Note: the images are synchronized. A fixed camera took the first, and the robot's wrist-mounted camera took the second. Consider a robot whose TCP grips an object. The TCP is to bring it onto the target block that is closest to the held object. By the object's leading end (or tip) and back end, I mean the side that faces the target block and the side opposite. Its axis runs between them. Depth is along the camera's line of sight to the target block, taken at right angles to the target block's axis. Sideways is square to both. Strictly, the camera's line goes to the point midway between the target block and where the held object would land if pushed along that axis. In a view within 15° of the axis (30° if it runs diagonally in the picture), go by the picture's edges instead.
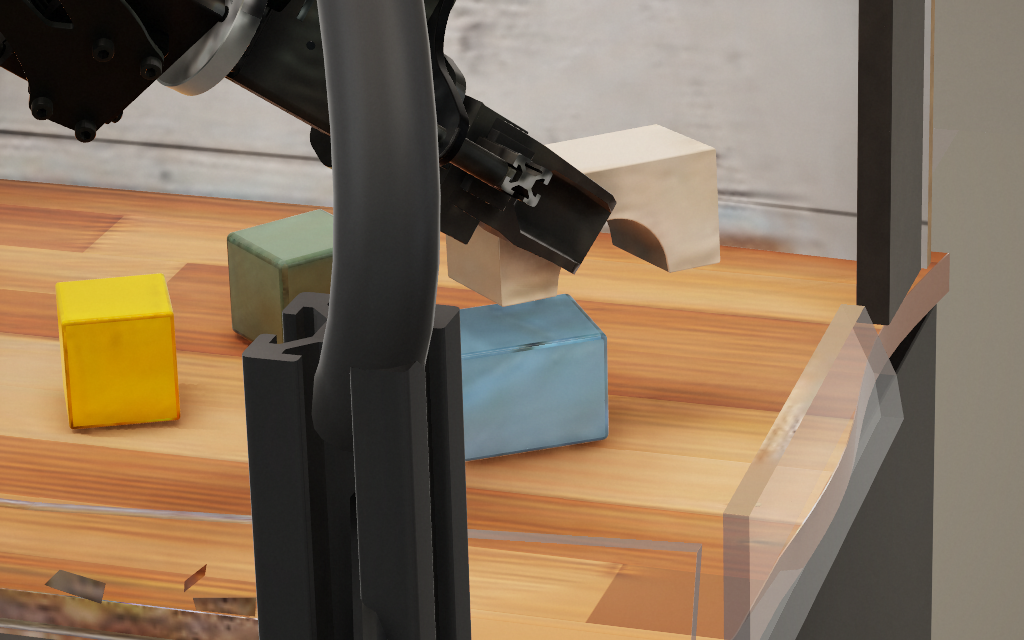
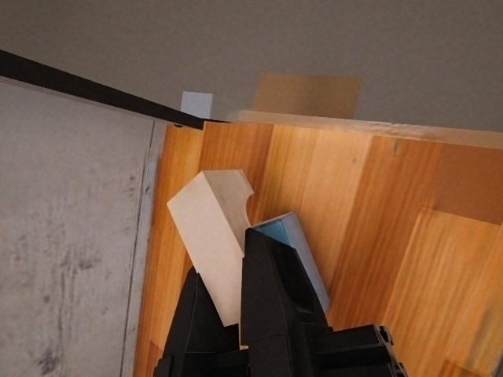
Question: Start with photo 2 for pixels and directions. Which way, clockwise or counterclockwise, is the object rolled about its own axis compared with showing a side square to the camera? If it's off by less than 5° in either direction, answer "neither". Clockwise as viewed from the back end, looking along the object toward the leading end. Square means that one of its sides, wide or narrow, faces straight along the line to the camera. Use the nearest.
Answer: neither

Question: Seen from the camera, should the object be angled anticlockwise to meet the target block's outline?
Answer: No

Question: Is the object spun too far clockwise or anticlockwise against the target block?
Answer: anticlockwise

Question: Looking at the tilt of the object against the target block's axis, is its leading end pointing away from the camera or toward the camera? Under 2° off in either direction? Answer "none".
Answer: Toward

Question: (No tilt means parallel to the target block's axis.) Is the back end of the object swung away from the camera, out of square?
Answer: Yes
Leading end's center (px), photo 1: (584, 270)
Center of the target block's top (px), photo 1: (471, 329)
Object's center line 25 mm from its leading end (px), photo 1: (579, 173)
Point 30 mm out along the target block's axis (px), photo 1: (467, 215)
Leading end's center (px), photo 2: (249, 231)
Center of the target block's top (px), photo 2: (276, 277)
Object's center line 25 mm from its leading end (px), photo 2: (217, 246)
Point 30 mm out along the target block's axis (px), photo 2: (252, 306)
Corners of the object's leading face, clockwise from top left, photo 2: (208, 195), (241, 168), (301, 277), (256, 293)
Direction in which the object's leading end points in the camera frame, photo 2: [0.54, -0.09, 0.84]
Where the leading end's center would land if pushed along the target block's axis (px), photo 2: (258, 227)
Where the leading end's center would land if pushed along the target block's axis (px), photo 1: (585, 312)
